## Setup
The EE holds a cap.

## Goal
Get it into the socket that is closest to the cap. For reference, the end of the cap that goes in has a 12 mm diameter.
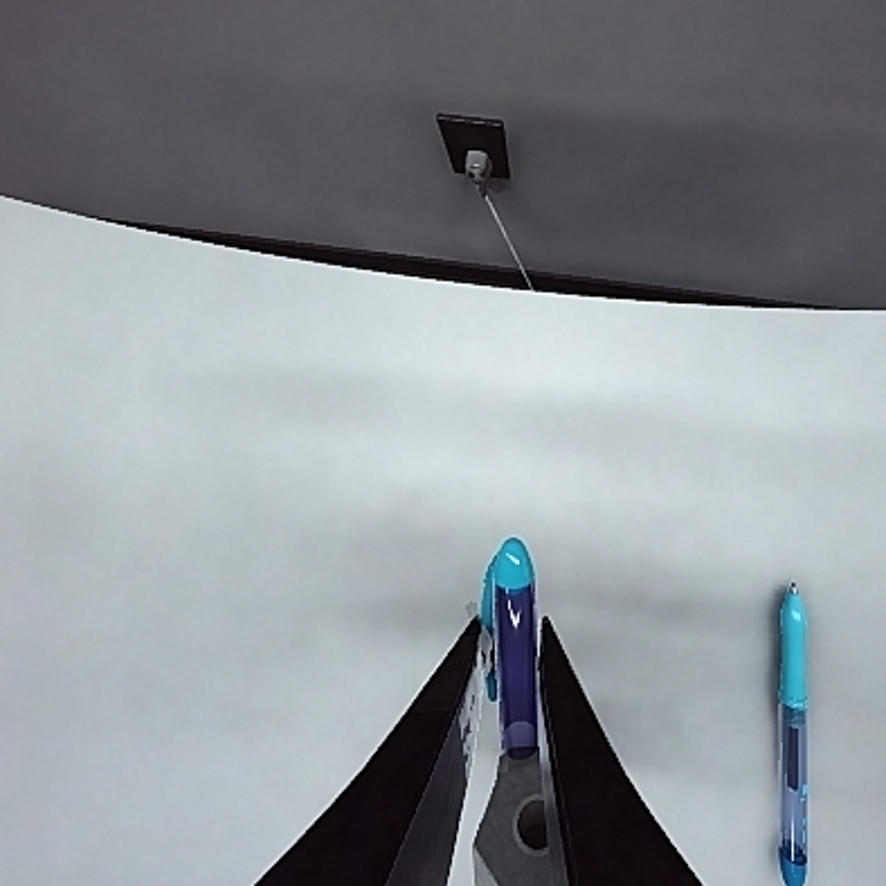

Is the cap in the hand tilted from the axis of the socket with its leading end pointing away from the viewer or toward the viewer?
Away
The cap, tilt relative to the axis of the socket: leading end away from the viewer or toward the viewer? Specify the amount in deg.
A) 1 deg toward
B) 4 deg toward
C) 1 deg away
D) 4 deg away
D
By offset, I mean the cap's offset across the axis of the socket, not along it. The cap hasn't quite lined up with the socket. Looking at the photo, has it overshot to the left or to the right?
It has overshot to the left.
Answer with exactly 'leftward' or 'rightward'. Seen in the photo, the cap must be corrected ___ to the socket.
rightward
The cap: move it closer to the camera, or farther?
Closer
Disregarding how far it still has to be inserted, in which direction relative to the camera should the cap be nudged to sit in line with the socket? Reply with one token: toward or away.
toward
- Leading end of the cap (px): (520, 738)
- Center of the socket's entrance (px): (537, 823)
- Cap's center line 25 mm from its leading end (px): (518, 673)
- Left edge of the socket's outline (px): (517, 824)
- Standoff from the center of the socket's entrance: 31 mm
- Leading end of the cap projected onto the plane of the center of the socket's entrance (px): (523, 817)
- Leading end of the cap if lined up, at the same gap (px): (536, 743)
